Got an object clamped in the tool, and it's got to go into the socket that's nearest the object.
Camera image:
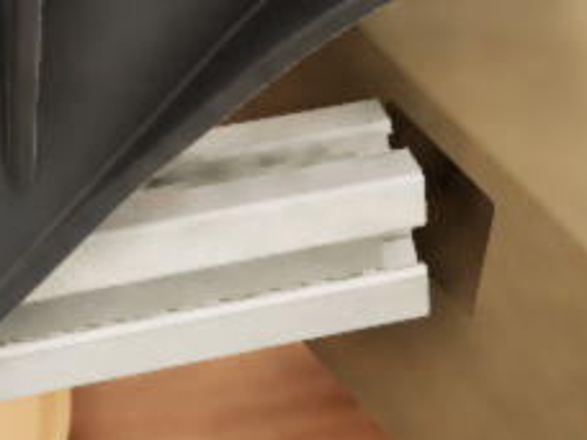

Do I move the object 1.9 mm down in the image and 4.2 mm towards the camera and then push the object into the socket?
No. That move goes the wrong way. Tilt the object's rear end 14.8° down in the image and 15.2° towards the camera, pivoting on its leading end. Twist it 17.6° clockwise, as seen from its rear end. Shift the object 1.9 mm down in the image and 4.2 mm away from the camera. Then guide it straight in.
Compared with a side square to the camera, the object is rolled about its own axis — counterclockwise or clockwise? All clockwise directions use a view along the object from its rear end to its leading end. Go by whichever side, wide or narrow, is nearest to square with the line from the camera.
clockwise
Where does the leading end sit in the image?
[401, 206]
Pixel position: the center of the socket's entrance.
[429, 209]
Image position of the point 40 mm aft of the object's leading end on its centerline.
[92, 265]
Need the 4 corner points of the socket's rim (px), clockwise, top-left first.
[387, 95], [496, 203], [471, 320], [368, 213]
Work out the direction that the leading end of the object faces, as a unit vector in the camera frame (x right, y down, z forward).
[0.96, -0.18, 0.22]
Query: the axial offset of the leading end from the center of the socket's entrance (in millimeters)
6.0 mm
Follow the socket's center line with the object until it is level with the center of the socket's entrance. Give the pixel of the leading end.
[437, 188]
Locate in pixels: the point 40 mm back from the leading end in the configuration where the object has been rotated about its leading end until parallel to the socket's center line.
[139, 333]
